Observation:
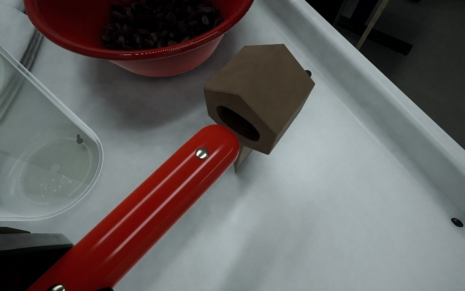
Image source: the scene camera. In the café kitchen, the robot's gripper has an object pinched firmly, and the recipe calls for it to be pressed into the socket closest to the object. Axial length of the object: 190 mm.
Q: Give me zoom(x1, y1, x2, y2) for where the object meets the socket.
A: zoom(100, 80, 290, 270)
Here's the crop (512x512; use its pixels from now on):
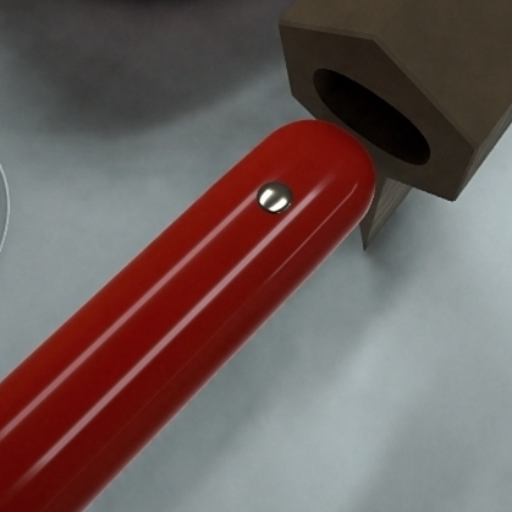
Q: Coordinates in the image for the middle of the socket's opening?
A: (369, 118)
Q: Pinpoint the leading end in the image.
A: (351, 141)
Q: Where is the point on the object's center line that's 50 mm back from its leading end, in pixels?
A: (57, 428)
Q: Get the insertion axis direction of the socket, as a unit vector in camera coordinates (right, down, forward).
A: [0.60, -0.74, 0.32]
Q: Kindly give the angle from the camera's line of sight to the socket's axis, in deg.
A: 66°
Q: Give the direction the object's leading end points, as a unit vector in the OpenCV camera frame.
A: [0.62, -0.63, 0.46]
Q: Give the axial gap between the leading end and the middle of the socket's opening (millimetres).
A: 4 mm
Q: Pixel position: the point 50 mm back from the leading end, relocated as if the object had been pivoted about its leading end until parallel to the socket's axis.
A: (98, 443)
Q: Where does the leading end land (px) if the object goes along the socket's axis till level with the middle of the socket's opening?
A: (367, 122)
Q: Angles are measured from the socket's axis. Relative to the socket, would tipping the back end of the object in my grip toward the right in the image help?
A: Yes
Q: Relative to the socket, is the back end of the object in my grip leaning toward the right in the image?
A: No
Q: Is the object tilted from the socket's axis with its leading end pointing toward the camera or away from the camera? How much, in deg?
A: away, 9°
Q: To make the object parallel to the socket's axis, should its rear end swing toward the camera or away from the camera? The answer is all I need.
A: away
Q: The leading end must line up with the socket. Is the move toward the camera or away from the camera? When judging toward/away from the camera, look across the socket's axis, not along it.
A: toward
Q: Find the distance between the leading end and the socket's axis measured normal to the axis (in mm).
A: 2 mm
